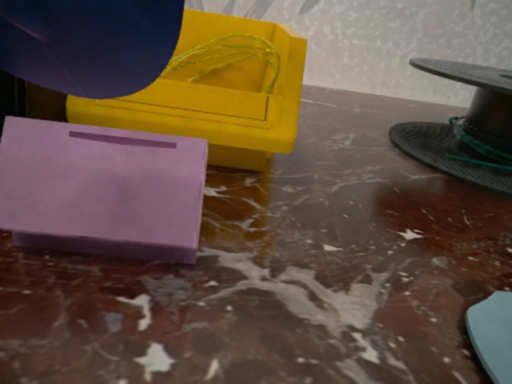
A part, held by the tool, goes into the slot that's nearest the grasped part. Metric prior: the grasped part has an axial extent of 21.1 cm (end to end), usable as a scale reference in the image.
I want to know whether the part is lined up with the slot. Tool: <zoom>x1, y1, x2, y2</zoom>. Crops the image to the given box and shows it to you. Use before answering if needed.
<zoom>20, 0, 230, 210</zoom>
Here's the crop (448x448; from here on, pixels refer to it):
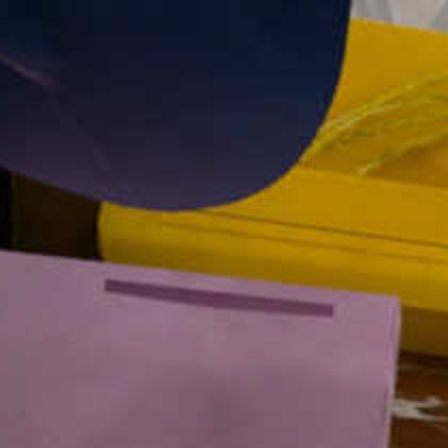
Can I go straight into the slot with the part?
No. Tilt the part's tail end 2 degrees toward the bottom of the picture, pivoting on its leading end. Shift the part 2.6 mm to the right and 4.3 mm toward the bottom of the picture. Then guide it straight in.
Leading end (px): (148, 206)
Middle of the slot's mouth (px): (220, 300)
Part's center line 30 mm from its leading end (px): (48, 77)
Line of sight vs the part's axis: 28 degrees
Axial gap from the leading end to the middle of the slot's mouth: 29.8 mm
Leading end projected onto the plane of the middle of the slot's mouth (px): (204, 274)
